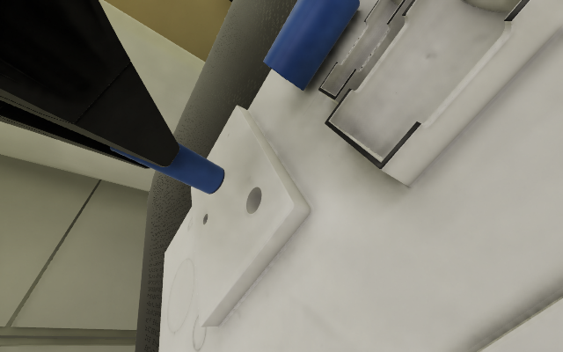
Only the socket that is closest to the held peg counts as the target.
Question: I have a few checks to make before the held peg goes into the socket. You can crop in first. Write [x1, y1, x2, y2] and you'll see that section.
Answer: [150, 120, 290, 260]
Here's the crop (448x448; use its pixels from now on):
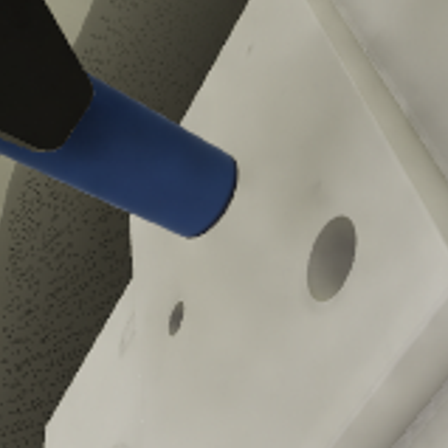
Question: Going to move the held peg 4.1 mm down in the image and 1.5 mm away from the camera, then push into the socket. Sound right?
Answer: Not yet. Tilt the held peg's back end 8 degrees down in the image and 10 degrees away from the camera, pivoting on its leading end. Then make that move, and guide it straight in.
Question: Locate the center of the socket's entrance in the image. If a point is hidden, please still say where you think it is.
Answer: [330, 257]
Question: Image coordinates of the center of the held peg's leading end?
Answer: [208, 196]
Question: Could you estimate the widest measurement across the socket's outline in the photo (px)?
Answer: 89 px
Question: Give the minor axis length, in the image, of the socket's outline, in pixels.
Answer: 44 px
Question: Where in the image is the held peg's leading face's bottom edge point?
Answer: [187, 239]
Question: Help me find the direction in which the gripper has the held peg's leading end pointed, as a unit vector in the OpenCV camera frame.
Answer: [0.61, 0.42, 0.67]
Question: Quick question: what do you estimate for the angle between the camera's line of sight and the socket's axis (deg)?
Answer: 60 degrees
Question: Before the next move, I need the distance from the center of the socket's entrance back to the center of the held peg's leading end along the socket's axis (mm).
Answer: 27.2 mm
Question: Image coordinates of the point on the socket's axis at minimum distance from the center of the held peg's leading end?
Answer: [197, 217]
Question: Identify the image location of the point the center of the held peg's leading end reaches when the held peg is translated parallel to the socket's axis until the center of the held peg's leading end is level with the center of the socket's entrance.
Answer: [340, 238]
